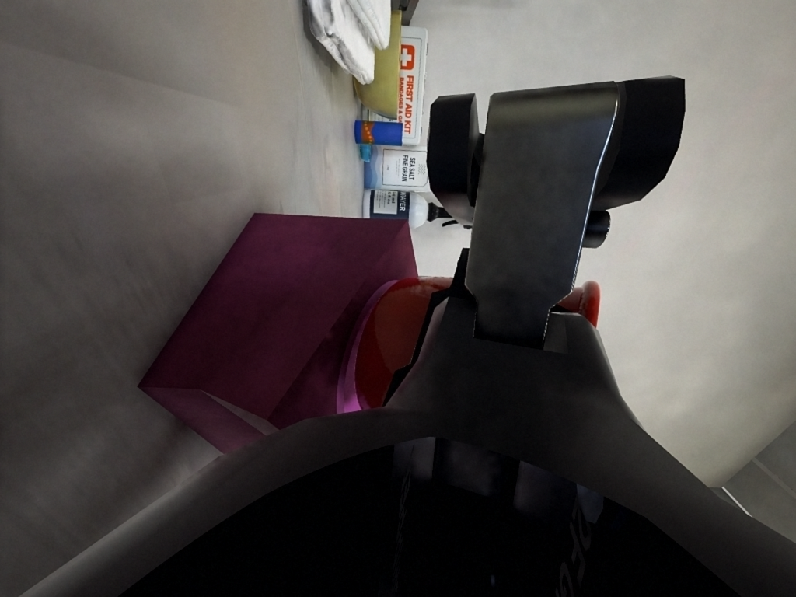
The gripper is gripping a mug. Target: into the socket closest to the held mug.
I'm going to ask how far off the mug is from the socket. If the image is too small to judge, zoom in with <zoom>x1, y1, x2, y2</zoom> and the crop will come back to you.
<zoom>240, 220, 550, 530</zoom>
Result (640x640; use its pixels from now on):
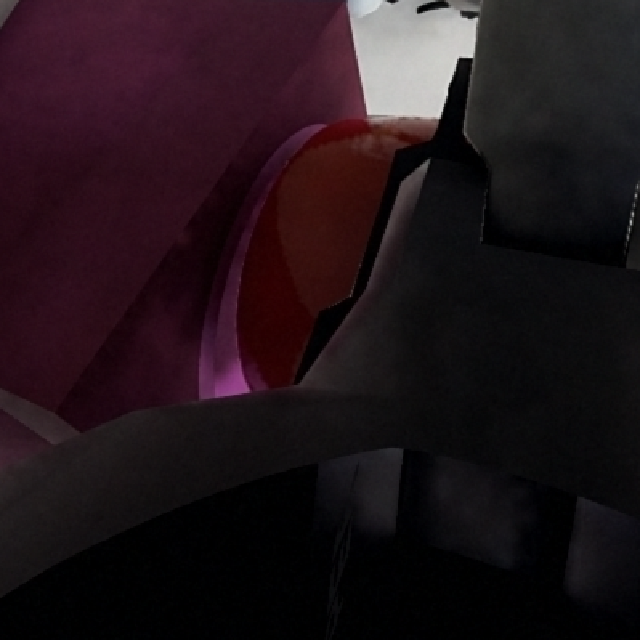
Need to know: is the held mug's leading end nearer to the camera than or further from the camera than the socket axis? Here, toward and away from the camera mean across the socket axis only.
nearer
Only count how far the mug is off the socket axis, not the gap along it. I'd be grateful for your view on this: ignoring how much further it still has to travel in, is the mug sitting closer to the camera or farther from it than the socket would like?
closer
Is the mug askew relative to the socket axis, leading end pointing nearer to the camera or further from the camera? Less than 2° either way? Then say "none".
further
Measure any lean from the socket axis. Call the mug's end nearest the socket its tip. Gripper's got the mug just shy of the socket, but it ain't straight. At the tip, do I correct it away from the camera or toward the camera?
Toward
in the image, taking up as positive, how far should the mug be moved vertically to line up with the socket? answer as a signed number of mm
-8.2 mm
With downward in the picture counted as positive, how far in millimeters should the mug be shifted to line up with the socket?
+8.2 mm
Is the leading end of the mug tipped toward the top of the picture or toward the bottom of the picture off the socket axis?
up
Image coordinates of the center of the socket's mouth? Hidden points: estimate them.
(302, 288)
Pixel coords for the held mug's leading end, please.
(329, 264)
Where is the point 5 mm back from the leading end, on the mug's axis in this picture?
(345, 268)
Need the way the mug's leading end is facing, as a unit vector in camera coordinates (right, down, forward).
[-0.84, -0.14, 0.52]
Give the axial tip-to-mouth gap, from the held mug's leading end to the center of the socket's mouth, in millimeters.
9.1 mm
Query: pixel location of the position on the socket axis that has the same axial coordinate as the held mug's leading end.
(331, 296)
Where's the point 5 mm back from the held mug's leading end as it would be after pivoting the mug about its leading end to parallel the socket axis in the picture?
(346, 268)
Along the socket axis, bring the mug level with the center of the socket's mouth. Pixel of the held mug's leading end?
(299, 257)
